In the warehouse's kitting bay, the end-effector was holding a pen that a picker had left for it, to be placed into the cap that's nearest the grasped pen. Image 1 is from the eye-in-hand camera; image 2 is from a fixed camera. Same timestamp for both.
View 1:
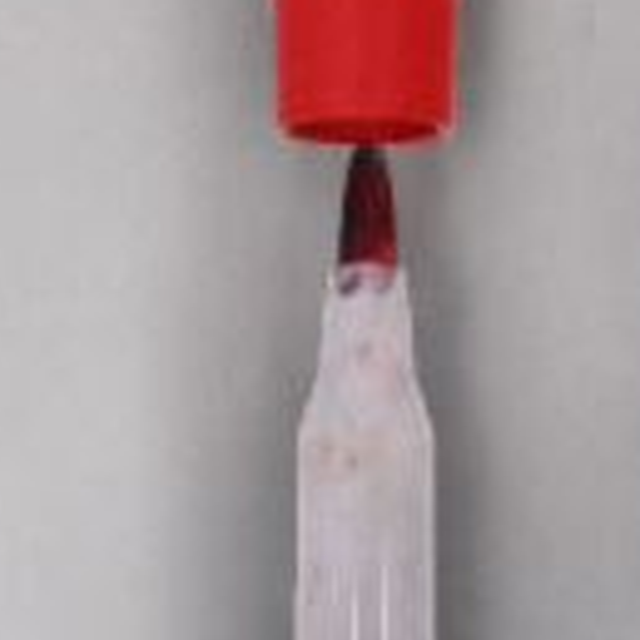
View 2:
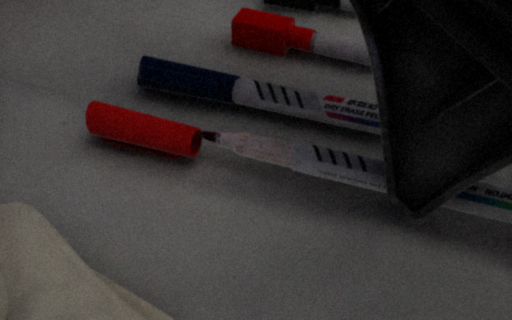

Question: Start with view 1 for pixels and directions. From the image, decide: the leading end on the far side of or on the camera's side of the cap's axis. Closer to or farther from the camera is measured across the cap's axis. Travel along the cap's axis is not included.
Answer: Camera's side
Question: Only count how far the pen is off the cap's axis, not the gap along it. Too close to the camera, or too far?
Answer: Too close.
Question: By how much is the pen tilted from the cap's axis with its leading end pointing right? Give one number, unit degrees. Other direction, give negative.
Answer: 1
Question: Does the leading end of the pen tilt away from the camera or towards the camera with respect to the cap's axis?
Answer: Away
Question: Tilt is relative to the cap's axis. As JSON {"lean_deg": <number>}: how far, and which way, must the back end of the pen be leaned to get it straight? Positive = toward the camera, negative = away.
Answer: {"lean_deg": -2}
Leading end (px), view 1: (368, 142)
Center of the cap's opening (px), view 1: (364, 132)
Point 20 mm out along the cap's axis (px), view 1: (365, 479)
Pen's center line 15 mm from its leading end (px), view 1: (366, 412)
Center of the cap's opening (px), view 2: (196, 143)
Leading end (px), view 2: (199, 133)
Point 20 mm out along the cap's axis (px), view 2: (248, 156)
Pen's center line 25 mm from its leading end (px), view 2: (265, 148)
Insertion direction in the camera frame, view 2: [-0.93, -0.23, 0.30]
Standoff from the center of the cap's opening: 1 mm
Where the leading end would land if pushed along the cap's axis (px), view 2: (196, 132)
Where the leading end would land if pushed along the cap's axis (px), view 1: (368, 120)
